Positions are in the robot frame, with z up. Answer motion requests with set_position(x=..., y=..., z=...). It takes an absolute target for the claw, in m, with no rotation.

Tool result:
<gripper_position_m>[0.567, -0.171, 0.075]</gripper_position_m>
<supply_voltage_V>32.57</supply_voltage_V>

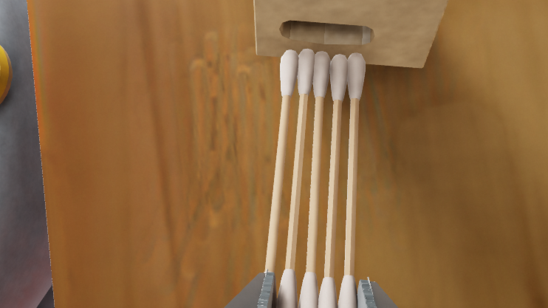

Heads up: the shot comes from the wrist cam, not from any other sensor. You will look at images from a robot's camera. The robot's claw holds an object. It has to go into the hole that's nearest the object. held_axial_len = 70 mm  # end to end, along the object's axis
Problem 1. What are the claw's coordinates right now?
[0.567, -0.171, 0.075]
